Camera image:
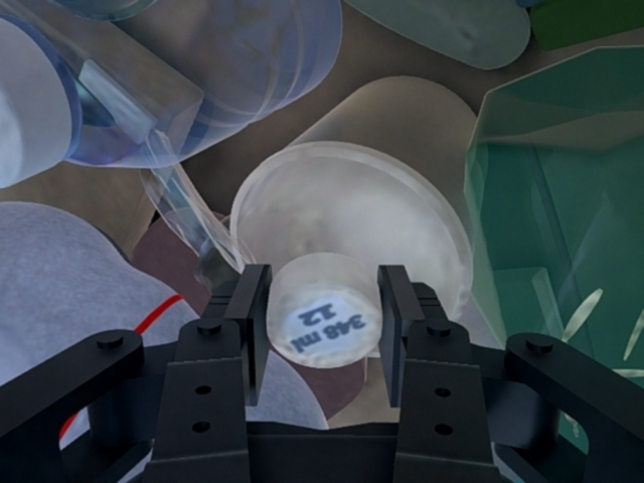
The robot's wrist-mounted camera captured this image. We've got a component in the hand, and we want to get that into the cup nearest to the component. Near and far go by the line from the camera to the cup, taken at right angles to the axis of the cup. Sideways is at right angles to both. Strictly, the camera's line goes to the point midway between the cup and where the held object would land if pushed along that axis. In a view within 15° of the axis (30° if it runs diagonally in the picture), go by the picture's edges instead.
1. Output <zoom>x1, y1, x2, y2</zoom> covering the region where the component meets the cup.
<zoom>170, 40, 570, 440</zoom>
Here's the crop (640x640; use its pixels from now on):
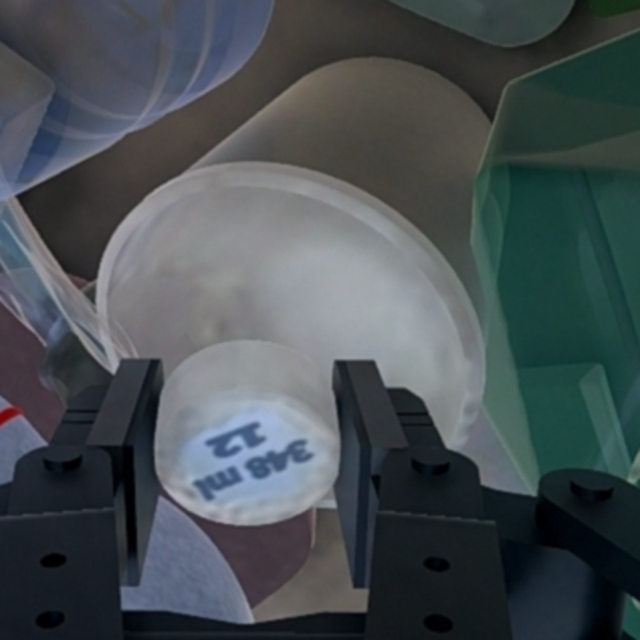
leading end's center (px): (247,409)
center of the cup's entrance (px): (275,358)
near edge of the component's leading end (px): (280,342)
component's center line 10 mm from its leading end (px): (247,449)
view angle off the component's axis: 40°
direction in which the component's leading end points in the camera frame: [0.00, -0.57, 0.82]
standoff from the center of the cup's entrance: 15 mm
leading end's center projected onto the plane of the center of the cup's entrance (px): (276,359)
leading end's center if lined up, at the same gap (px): (245,408)
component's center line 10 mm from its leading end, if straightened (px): (225,446)
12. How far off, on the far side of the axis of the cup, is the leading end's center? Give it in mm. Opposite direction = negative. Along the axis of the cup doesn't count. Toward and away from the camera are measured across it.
0
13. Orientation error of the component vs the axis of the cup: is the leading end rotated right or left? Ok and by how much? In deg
left, 19°
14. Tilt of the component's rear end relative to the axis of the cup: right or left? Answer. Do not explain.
right
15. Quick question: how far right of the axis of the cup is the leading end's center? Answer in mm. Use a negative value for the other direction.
0
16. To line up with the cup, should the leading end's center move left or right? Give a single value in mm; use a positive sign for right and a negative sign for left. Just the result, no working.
0
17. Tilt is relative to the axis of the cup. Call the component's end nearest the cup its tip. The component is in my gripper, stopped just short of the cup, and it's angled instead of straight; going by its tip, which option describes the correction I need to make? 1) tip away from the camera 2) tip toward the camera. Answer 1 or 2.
2
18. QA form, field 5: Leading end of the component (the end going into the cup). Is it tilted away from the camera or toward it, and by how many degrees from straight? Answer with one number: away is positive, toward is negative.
9°
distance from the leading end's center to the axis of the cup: 0 mm
